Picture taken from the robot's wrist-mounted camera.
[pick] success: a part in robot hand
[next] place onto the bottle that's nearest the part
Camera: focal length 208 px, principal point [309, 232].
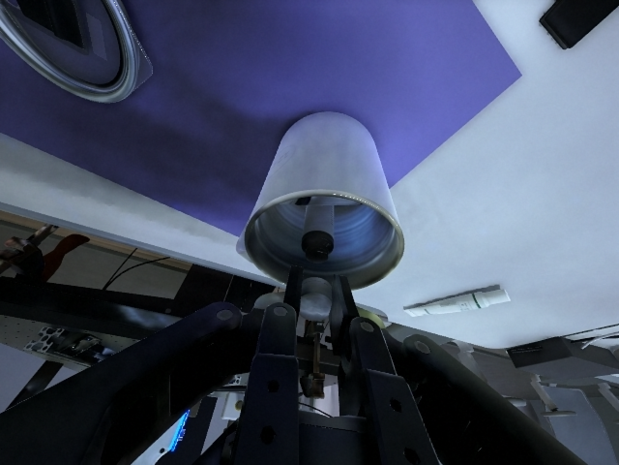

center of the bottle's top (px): [316, 256]
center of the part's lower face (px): [314, 291]
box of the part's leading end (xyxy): [297, 276, 332, 304]
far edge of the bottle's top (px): [316, 263]
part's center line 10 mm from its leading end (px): [314, 303]
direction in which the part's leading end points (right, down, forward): [0.04, -0.43, 0.90]
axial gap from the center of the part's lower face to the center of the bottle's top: 27.0 mm
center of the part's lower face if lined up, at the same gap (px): [314, 292]
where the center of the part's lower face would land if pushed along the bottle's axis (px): [317, 255]
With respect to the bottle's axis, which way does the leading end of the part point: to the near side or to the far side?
far side
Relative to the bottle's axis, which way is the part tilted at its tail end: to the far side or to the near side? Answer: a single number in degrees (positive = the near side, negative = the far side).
21
